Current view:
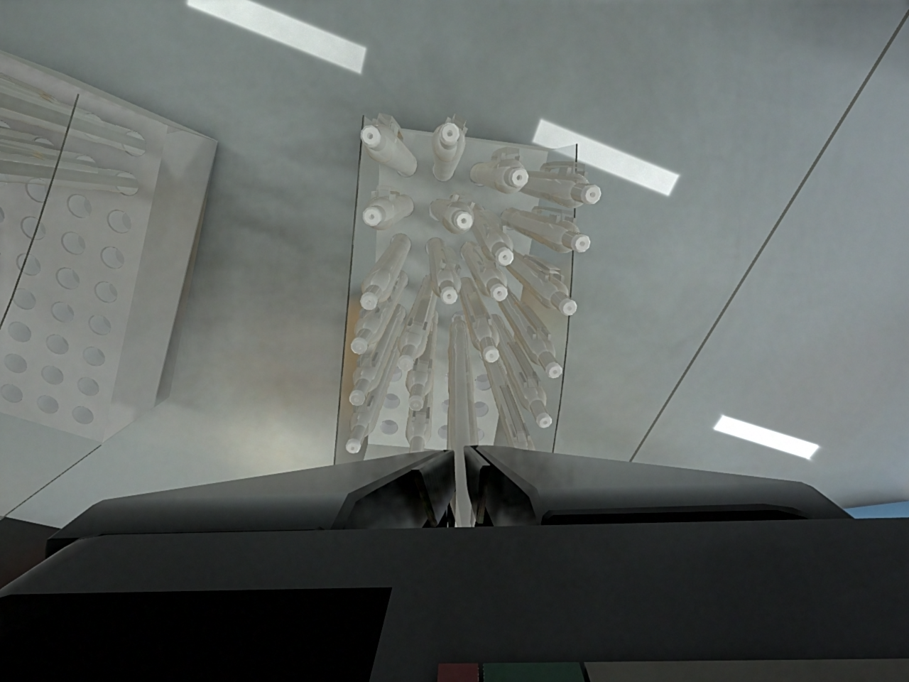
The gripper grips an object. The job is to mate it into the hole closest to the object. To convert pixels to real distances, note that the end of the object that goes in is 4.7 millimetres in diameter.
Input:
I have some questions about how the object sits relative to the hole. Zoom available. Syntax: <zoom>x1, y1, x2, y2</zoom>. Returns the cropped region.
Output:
<zoom>400, 270, 500, 370</zoom>
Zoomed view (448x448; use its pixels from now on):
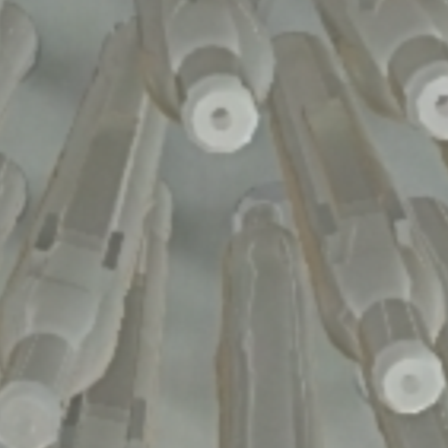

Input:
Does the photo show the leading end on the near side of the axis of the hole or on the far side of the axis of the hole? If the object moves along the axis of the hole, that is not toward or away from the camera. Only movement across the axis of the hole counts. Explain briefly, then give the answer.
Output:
Leading end at (263, 216), hole at (275, 223)
Gap along the axis ≈ 2.3 mm
Pushed straight in, it lands at (262, 210)
Its miss has a component of 15.0 px to the near side
Scale that way ≈ 8.03 px/mm
Offset = 15.0 / 8.03 = 1.9 mm
So: Near side

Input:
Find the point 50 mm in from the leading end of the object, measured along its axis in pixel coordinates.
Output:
(269, 402)

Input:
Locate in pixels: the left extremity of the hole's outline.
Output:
(235, 227)

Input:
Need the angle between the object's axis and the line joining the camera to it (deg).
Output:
20°

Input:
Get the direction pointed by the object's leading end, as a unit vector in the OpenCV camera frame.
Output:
[0.00, -0.39, 0.92]

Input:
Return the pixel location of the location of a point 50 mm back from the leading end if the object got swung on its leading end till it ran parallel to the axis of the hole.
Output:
(278, 402)
